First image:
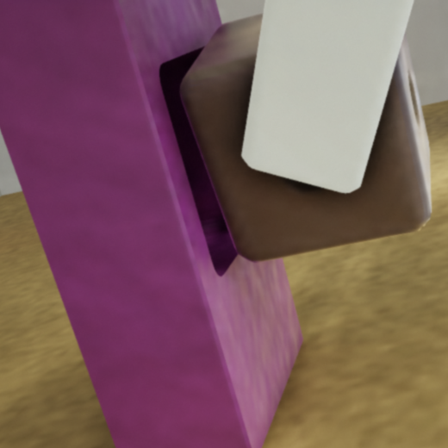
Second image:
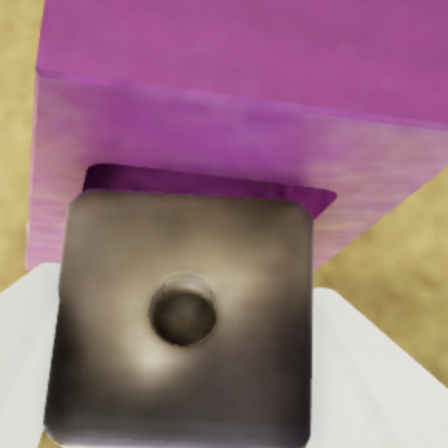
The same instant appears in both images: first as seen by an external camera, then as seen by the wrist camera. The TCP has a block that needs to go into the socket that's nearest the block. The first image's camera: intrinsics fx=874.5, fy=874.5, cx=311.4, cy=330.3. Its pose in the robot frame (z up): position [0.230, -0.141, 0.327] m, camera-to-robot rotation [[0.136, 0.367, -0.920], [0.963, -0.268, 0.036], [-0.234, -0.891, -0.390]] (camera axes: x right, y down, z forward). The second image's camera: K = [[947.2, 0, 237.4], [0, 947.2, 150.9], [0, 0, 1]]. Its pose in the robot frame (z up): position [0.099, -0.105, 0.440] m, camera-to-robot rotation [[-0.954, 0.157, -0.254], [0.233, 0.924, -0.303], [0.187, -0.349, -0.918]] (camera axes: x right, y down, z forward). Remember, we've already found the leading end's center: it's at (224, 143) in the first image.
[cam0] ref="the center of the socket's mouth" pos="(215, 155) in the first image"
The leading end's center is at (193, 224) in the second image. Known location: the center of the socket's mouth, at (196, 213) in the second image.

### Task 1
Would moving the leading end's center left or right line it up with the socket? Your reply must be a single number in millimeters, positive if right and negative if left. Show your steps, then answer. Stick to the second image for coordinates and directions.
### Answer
Leading end at (193, 224), socket at (196, 213)
Gap along the axis ≈ 2.5 mm
Pushed straight in, it lands at (194, 209)
Its miss has a component of 2.8 px left
Scale that way ≈ 6.34 px/mm
Offset = 2.8 / 6.34 = 0.4 mm
=> 0.4
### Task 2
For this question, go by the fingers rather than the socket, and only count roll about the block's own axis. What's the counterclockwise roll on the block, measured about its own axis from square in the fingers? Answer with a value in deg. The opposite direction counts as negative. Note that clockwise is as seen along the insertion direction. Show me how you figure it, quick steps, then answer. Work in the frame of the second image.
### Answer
Across its leading end, its midline runs from (85, 219) to (300, 230)
Square in the fingers, that would run from (84, 217) to (299, 232)
So it's rolled about 4° counterclockwise
=> 4
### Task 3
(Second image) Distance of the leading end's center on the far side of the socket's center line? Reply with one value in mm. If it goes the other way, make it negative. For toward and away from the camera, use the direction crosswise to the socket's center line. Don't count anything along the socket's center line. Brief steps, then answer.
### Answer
The second image: leading end at (193, 224), socket at (196, 213)
The first image: leading end at (224, 143), socket at (215, 155)
Let g be the gap along the axis, d the offset away from the second image's camera, and s the offset to the right in the second image
s ≈ -0.4 mm
In the second image it looks 1.8 mm out along the axis: 0.95 g + 0.3 d = 1.8
In the first image it looks -1.6 mm across the axis (down is positive): 0.95 d - 0.31 s = -1.6
Solving: g = 2.5 mm, d = -1.8 mm
=> -1.8
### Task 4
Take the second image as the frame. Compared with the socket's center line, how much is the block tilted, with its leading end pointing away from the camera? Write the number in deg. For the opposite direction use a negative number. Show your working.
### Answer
If it were straight, the block would be seen about 73° from end-on
It's seen about 73° from end-on
Its back end leans 73 - 73 = 0°
=> 0
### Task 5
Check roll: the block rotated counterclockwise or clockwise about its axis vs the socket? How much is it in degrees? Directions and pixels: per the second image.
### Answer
Counterclockwise, 11°
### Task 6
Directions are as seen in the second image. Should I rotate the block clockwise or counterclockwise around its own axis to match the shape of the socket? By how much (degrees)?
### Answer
Clockwise, 11°
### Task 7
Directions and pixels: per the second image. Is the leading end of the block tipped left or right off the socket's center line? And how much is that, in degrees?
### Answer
0°
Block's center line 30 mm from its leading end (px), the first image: (386, 106)
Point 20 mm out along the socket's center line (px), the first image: (320, 132)
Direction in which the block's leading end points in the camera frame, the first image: [-0.96, 0.17, 0.23]
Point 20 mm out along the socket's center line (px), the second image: (188, 339)
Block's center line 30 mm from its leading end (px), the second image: (180, 423)
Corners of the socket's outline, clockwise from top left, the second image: (88, 160), (344, 191), (278, 253), (73, 232)
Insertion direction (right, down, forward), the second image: [0.05, -0.93, 0.36]
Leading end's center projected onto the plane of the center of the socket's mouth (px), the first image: (212, 146)
